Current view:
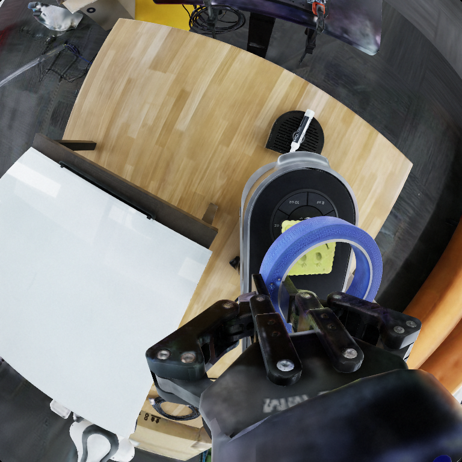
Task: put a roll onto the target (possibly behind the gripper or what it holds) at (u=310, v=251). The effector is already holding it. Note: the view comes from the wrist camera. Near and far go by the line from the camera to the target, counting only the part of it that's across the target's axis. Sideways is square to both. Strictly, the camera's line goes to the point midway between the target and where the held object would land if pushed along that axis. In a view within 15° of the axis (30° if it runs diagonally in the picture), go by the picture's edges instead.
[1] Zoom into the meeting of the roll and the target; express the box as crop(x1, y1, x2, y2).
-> crop(200, 160, 390, 350)
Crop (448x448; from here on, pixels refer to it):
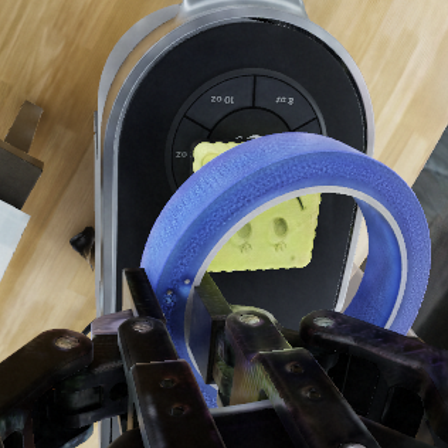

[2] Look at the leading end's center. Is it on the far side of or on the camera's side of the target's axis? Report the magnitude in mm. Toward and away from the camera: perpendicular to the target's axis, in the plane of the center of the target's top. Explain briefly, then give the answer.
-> Leading end at (277, 272), target at (260, 214)
Gap along the axis ≈ 22.1 mm
Pushed straight on, it lands at (260, 245)
Its miss has a component of 24.7 px away from the camera
Scale that way ≈ 2.15 px/mm
Offset = 24.7 / 2.15 = 11.5 mm
Answer: far side, 11.5 mm

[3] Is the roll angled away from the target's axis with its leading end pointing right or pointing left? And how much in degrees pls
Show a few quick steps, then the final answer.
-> Leading end at (277, 272)
20 mm back along its center line: (299, 299)
If it were straight, that would be at (296, 302)
The difference has a component of 4.1 px right
At about 3.03 px/mm, that's 4.1 / 3.03 = 1.4 mm
Its back end leans asin(1.4 / 20) = 4° that way, so its leading end points left
Answer: left, 4 deg

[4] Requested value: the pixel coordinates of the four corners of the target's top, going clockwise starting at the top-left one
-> (200, 152), (328, 151), (310, 268), (192, 274)

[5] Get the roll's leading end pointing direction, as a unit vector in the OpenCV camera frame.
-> [-0.02, -0.27, 0.96]

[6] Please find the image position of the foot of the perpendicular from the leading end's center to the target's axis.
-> (279, 240)
